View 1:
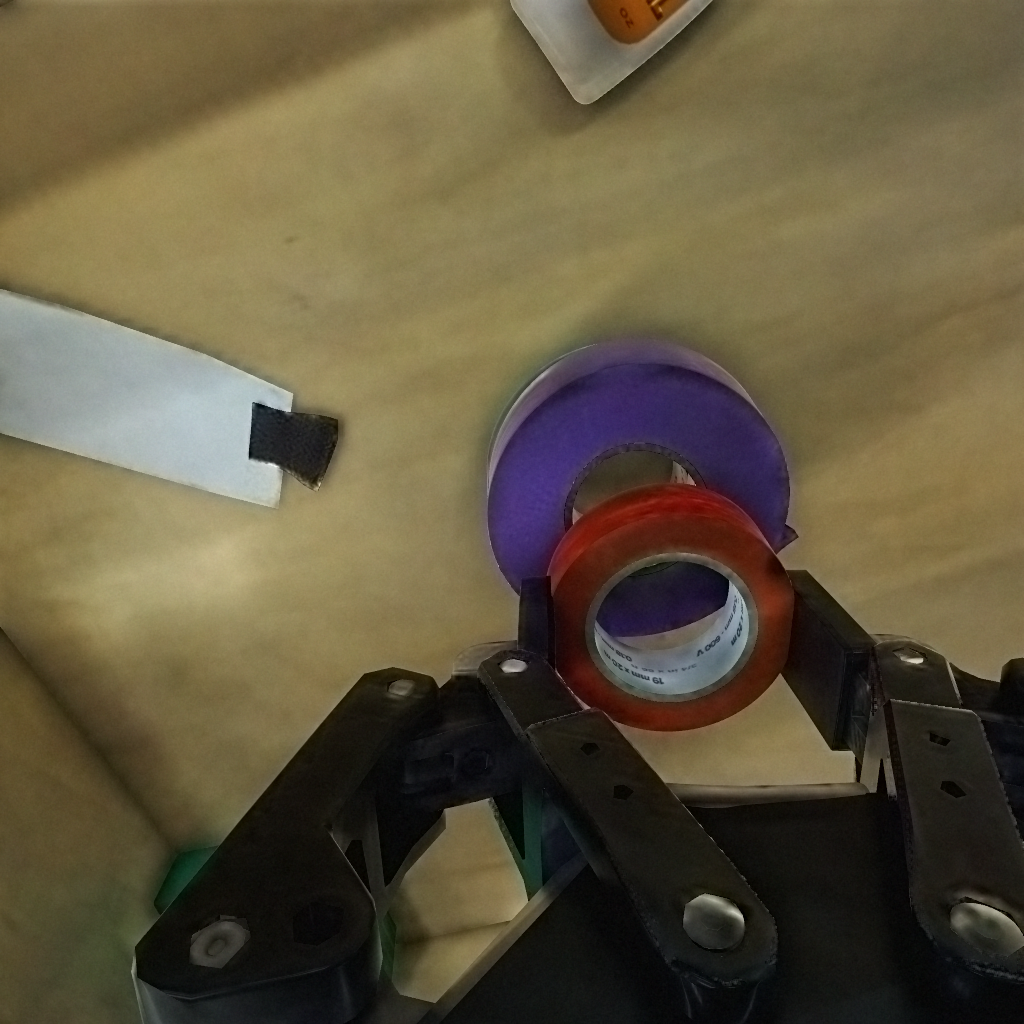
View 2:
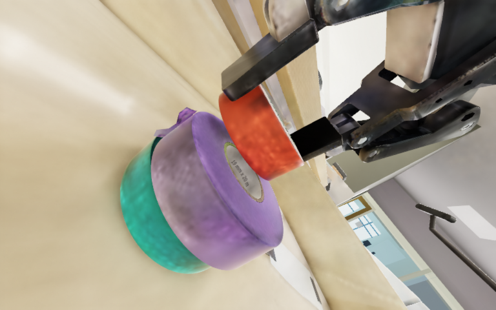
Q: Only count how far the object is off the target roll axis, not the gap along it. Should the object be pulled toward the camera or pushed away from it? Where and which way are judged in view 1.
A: pulled
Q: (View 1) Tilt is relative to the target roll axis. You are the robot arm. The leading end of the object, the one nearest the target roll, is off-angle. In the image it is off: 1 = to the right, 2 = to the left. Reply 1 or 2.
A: 2
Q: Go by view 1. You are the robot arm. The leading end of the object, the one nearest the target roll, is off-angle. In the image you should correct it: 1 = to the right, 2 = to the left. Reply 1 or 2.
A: 1
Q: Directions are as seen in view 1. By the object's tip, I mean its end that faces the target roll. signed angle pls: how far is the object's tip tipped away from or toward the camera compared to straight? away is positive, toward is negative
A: +6°
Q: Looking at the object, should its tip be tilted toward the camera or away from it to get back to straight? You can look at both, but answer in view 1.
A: toward
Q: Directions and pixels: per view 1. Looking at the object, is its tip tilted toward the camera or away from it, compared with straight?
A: away
